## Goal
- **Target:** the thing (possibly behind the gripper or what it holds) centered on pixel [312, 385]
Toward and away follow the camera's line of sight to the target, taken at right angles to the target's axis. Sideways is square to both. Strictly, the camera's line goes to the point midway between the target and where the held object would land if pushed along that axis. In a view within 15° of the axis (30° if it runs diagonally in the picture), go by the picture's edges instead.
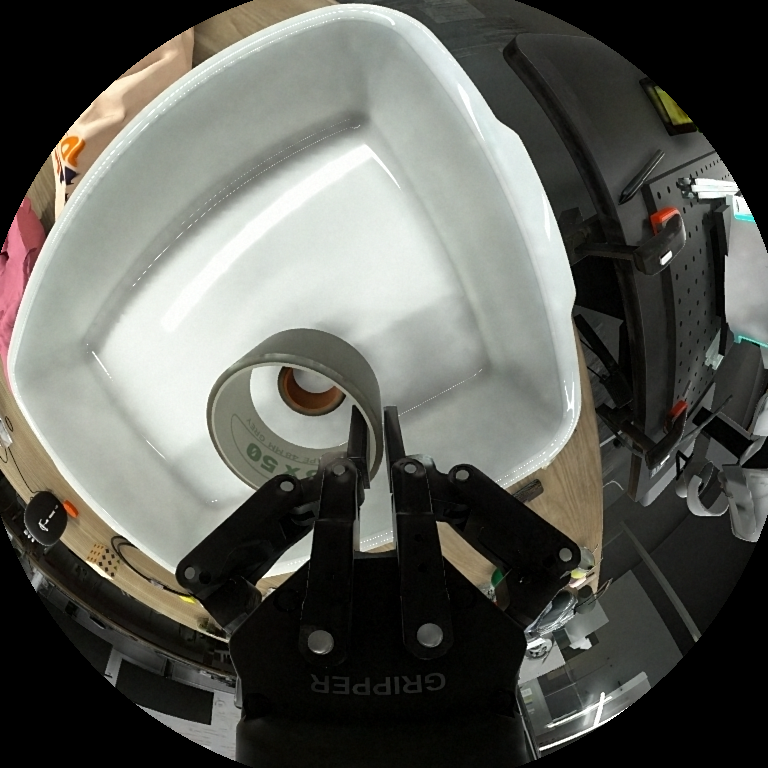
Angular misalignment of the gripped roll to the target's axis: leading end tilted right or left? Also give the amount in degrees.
Right, 4°

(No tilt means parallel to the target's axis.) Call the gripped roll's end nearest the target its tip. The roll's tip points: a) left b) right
b

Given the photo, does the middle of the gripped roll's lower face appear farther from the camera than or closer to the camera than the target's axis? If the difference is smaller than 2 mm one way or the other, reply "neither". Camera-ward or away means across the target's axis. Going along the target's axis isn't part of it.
neither
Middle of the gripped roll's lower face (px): x=308, y=397
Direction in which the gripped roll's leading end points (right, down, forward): [-0.04, -0.40, 0.92]
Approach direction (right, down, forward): [-0.11, -0.42, 0.90]
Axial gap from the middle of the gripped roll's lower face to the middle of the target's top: 16.1 mm
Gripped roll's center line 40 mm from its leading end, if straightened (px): x=299, y=436
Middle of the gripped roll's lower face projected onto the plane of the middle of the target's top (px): x=312, y=386
